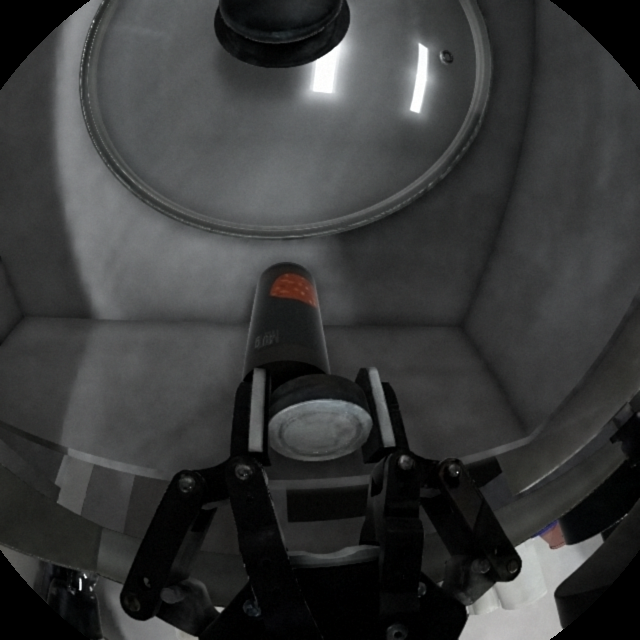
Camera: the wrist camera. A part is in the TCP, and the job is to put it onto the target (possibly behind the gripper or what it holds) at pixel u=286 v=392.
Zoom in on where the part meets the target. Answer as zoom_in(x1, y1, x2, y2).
zoom_in(200, 290, 430, 520)
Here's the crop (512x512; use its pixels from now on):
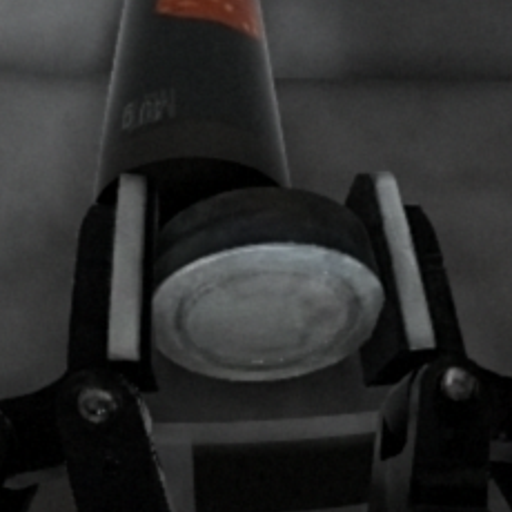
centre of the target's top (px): (193, 227)
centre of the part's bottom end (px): (260, 266)
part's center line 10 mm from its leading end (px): (265, 311)
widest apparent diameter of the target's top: 206 px
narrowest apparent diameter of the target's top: 126 px
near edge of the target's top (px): (184, 156)
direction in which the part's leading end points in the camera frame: [-0.09, -0.53, 0.84]
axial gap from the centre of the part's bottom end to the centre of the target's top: 11.3 mm
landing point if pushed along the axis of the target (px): (255, 218)

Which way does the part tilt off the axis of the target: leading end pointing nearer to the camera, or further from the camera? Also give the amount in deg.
further, 5.2°

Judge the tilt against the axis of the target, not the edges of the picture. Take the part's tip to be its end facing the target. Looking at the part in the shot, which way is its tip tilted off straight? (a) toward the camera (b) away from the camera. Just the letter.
b

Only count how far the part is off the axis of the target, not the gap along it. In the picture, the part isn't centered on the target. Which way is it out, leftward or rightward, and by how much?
Rightward, 12.1 mm

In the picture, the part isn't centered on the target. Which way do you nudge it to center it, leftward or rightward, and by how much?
Leftward, 12.1 mm

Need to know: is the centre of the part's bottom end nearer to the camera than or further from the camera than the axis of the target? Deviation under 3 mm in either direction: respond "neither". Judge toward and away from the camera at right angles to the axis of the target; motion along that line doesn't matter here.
neither

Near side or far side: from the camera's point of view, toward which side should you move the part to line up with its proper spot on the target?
Far side
